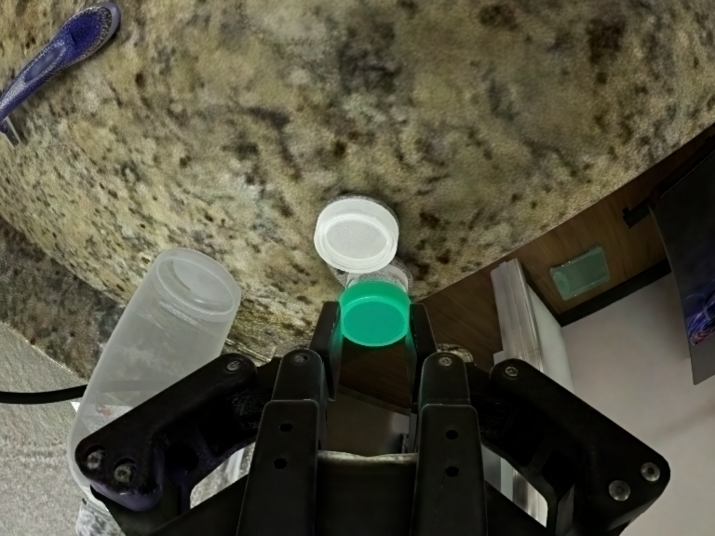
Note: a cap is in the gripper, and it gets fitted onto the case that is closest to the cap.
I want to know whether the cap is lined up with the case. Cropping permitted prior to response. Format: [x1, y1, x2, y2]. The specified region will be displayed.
[300, 240, 430, 370]
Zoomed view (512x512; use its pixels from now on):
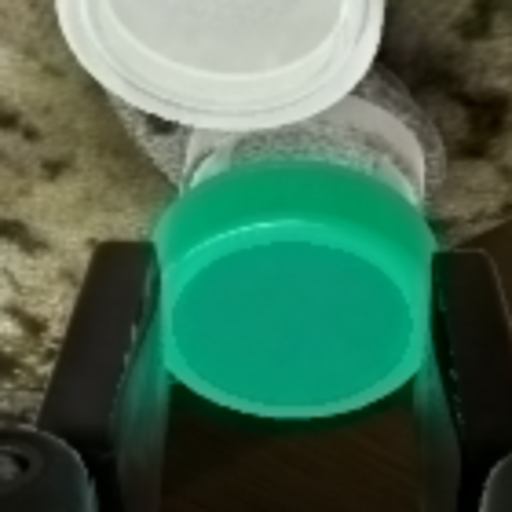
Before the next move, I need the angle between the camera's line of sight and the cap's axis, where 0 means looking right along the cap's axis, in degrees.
44 degrees
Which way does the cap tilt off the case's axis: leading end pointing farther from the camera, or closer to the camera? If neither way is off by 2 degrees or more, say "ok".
Farther
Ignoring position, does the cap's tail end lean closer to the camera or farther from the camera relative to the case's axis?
Closer
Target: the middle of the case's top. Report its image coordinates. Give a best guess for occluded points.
[301, 206]
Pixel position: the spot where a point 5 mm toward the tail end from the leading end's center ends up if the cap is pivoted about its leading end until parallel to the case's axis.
[289, 310]
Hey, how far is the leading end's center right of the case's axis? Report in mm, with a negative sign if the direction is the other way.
-0.2
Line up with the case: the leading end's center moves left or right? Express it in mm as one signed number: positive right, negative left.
+0.2
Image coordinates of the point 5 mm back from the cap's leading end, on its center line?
[292, 304]
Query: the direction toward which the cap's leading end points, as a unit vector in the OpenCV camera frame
[0.06, -0.59, 0.80]
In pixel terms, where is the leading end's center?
[293, 271]
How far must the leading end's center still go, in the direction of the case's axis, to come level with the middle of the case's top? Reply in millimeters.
10.0 mm
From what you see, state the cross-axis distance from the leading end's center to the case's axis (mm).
1.7 mm
